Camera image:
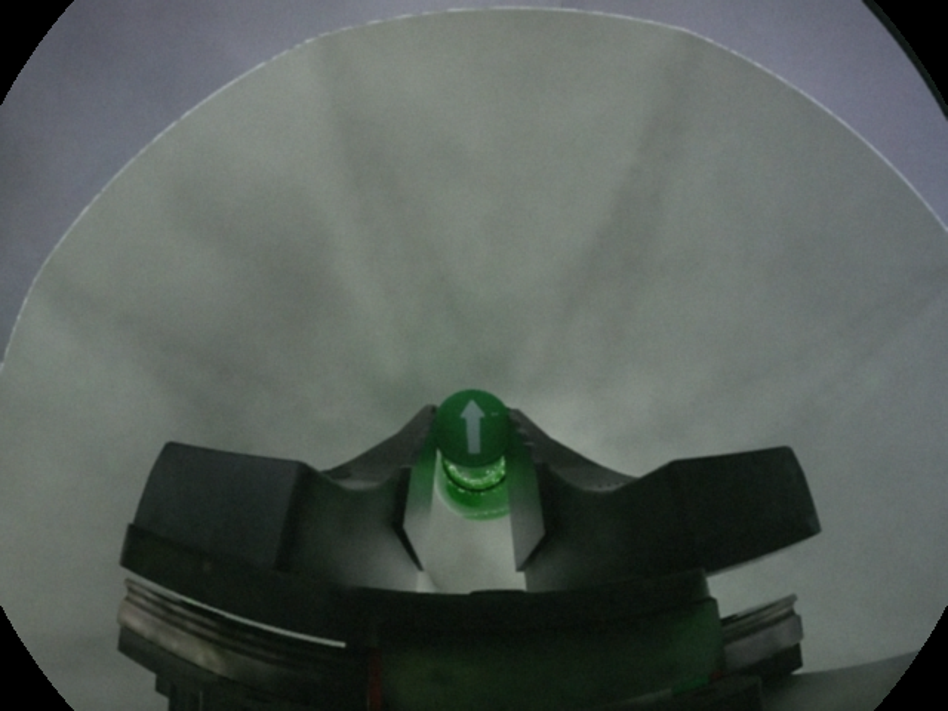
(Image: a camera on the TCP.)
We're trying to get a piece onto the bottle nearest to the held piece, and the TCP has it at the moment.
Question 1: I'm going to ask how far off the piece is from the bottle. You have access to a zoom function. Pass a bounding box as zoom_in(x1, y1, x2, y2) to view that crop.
zoom_in(380, 350, 550, 520)
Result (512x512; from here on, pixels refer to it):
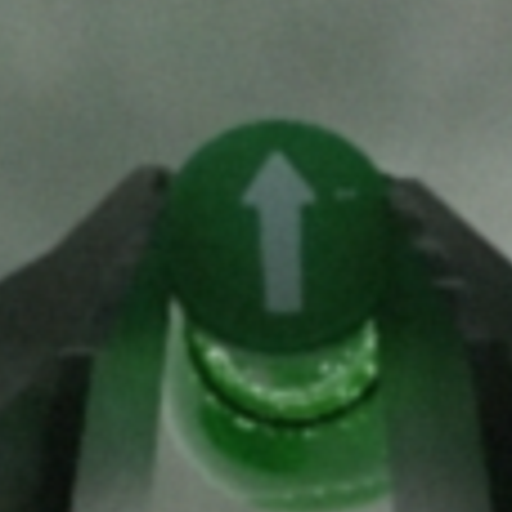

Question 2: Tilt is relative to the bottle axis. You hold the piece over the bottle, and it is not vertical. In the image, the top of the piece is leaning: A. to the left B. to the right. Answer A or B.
B

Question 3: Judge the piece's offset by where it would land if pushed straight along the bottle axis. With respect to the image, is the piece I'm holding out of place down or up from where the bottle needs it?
up
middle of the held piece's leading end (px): (277, 251)
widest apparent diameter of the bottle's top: 190 px
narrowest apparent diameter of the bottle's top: 182 px
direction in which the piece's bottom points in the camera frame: [-0.03, 0.38, 0.92]
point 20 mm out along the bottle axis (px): (275, 284)

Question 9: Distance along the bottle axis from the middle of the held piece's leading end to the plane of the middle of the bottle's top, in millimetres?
Can't tell exactly when looking along the axis: probably 0 to 15 mm. A side view would help.
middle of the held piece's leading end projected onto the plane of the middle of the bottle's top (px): (279, 255)
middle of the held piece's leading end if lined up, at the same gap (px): (285, 306)
